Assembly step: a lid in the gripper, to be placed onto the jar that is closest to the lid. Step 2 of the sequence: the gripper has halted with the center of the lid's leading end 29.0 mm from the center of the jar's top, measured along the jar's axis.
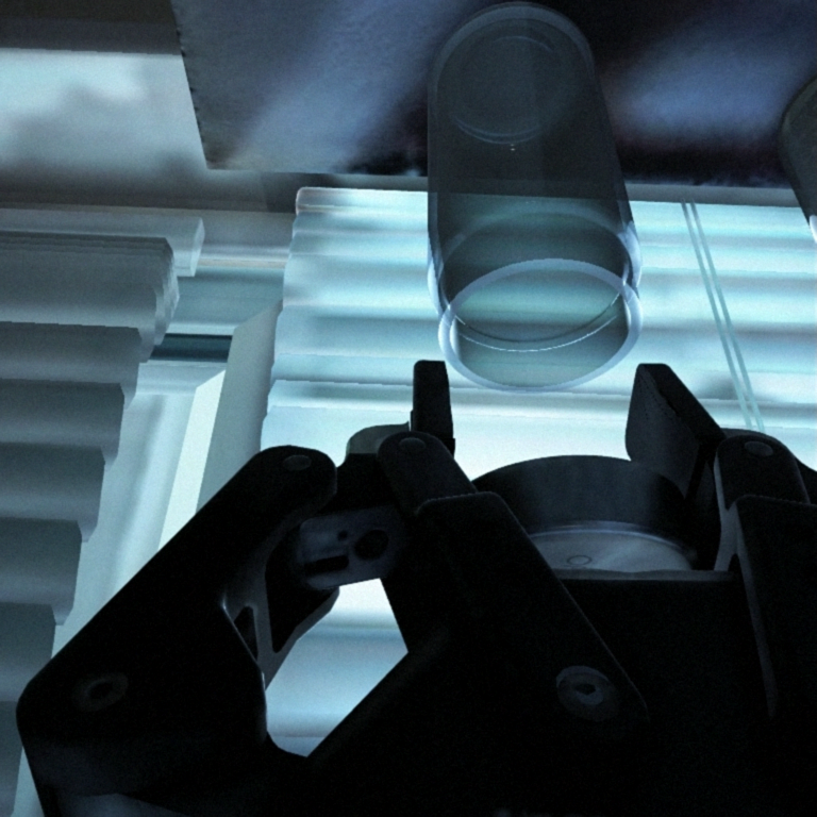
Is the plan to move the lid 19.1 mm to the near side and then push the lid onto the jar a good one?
Yes. It's already straight, so go ahead.
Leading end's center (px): (560, 515)
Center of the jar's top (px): (539, 333)
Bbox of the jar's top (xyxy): [437, 258, 642, 394]
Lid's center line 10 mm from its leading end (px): (566, 565)
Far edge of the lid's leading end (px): (565, 562)
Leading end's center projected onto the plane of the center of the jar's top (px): (546, 392)
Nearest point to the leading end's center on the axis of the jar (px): (553, 463)
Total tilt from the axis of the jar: 1°
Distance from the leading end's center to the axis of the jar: 19.1 mm
